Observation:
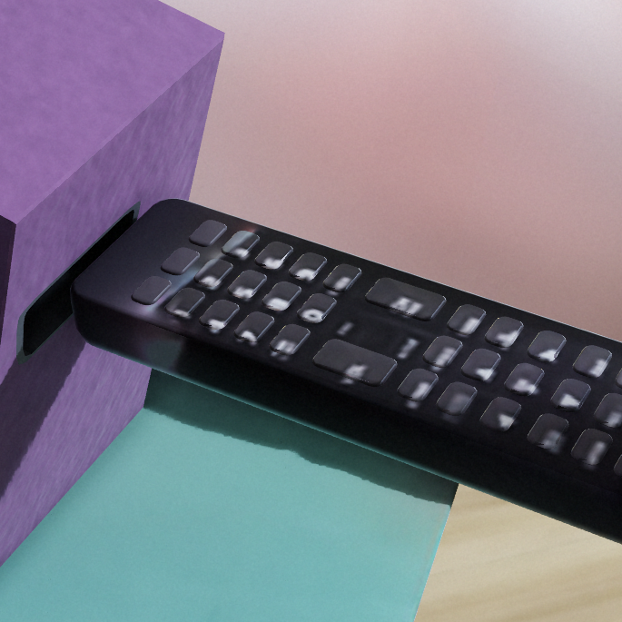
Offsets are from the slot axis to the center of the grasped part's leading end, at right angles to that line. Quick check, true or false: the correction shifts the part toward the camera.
True

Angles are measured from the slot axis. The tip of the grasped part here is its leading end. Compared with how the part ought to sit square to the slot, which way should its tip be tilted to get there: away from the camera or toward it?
Toward it

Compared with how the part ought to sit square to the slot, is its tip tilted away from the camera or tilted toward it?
Away from the camera

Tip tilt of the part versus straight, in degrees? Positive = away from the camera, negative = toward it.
+10°

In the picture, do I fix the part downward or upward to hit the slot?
Fix it downward in the picture.

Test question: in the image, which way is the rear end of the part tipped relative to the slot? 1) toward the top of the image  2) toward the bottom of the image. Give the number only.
1

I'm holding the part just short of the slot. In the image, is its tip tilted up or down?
Down

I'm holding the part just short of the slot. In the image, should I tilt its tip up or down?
Up
